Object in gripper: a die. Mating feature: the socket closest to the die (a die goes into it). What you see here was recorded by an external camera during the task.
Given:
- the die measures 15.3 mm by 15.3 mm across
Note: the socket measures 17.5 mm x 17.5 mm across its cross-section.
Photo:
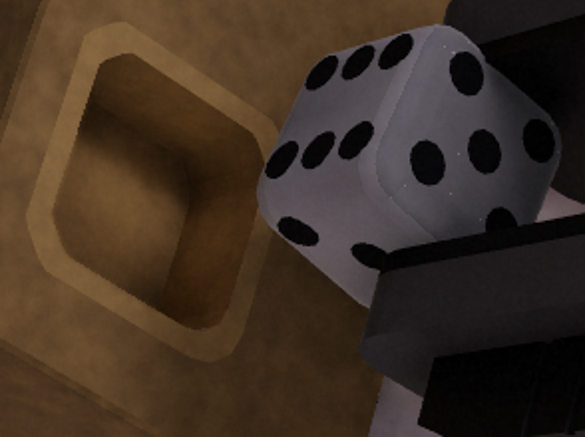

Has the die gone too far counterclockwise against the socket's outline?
No
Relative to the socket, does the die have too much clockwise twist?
Yes.
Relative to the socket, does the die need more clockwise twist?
No.
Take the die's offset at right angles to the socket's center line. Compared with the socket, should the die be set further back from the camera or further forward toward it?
Further forward
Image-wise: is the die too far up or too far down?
Too far down
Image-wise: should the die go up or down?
Up
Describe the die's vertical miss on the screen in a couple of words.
Too far down
